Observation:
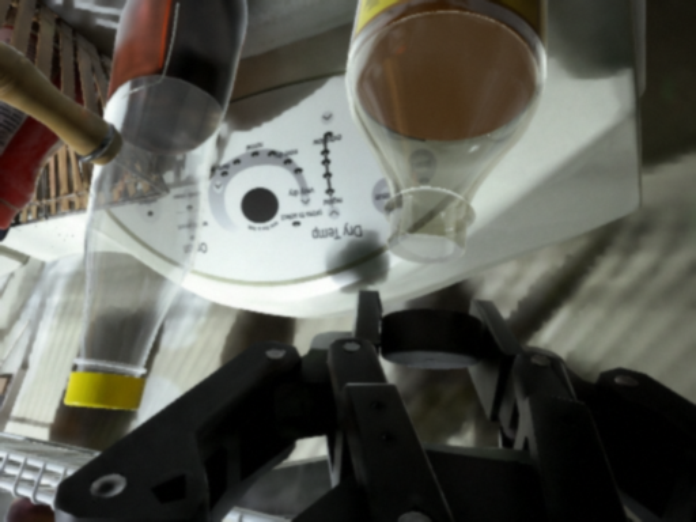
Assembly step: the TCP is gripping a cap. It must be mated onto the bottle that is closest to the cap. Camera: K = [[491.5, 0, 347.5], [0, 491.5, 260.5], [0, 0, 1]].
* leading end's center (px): [430, 322]
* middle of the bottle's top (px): [424, 250]
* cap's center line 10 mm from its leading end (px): [430, 355]
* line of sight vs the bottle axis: 66 deg
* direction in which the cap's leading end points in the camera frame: [0.08, -0.93, 0.36]
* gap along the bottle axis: 21.6 mm
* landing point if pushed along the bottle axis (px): [436, 257]
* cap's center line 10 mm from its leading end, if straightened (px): [427, 354]
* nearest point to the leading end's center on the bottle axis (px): [418, 316]
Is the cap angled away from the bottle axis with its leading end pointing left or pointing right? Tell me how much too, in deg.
4 deg left
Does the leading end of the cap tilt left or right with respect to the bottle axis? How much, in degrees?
4 deg left
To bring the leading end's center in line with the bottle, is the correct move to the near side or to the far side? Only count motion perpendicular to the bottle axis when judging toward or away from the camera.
near side
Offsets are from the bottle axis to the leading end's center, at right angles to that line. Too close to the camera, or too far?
Too far.
